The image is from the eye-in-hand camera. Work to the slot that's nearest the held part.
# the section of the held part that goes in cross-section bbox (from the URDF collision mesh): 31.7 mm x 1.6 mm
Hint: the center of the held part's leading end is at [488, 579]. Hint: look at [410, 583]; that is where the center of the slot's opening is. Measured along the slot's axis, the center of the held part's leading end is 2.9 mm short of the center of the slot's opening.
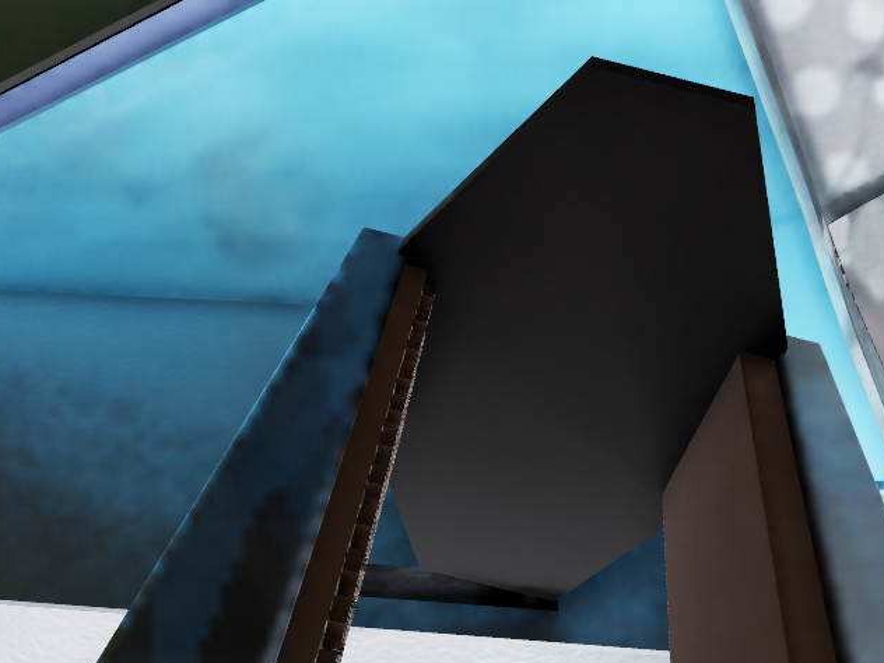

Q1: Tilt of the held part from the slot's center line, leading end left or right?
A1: Left
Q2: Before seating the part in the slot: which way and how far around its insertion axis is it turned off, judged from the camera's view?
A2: clockwise 2.0°
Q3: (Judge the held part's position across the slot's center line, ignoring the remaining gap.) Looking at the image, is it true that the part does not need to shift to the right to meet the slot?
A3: Yes
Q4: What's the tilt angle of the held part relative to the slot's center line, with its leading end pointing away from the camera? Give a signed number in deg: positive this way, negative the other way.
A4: 11.9
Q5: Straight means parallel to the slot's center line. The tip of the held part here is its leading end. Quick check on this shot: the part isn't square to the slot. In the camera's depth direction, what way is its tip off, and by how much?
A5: Away from the camera, 11.9°
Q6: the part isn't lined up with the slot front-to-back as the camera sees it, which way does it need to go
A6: back, away from the camera
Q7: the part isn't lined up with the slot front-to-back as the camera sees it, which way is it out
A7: forward, toward the camera
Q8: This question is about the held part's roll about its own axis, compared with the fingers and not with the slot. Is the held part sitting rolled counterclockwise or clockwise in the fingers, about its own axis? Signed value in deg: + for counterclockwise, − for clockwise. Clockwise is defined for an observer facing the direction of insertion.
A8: -0.3
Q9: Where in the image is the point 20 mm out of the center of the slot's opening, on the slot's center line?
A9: [404, 450]
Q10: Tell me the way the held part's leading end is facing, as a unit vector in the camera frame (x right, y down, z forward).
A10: [-0.18, 0.68, 0.72]
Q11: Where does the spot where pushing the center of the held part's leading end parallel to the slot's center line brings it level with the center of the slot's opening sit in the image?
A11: [488, 597]
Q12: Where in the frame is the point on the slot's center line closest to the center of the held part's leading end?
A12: [409, 565]
